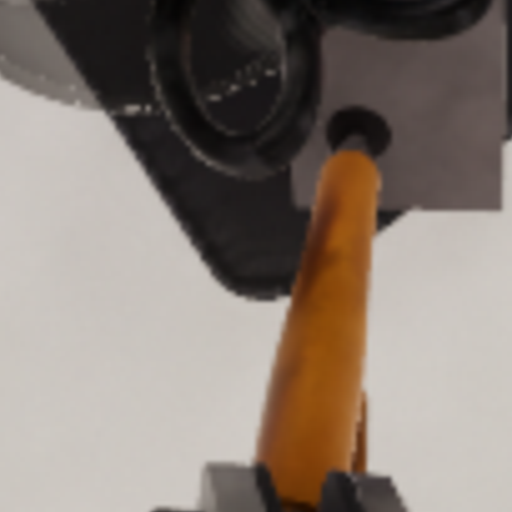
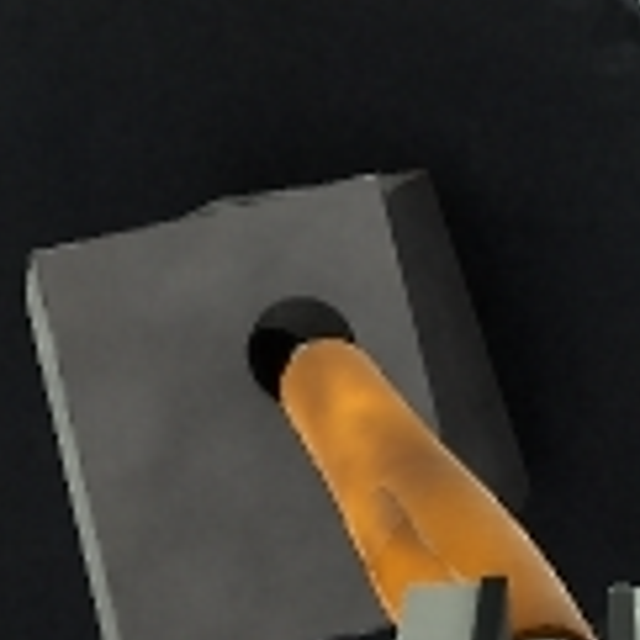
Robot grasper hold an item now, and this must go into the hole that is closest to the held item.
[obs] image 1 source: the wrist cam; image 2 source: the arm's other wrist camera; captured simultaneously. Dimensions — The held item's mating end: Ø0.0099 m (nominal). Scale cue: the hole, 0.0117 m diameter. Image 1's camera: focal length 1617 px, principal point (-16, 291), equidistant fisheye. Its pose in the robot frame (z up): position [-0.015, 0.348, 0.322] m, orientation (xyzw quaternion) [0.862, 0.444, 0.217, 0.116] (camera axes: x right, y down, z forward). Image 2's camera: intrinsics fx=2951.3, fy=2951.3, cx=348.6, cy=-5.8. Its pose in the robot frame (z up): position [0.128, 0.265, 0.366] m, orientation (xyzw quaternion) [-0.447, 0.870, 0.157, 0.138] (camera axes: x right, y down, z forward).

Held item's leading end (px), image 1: (355, 139)
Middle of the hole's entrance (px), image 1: (357, 134)
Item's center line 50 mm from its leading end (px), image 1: (338, 261)
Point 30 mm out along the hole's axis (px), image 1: (342, 243)
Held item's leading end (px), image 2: (306, 354)
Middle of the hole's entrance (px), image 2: (302, 351)
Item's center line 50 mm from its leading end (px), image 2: (376, 457)
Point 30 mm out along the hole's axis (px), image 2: (334, 326)
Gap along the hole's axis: 2.3 mm
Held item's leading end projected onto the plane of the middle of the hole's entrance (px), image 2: (304, 355)
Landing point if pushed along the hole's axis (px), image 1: (356, 132)

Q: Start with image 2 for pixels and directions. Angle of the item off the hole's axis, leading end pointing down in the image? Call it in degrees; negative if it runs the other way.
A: -15

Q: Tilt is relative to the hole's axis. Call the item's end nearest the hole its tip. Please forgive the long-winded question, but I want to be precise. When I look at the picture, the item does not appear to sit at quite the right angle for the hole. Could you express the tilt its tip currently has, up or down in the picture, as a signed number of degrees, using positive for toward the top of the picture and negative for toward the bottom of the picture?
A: +15°
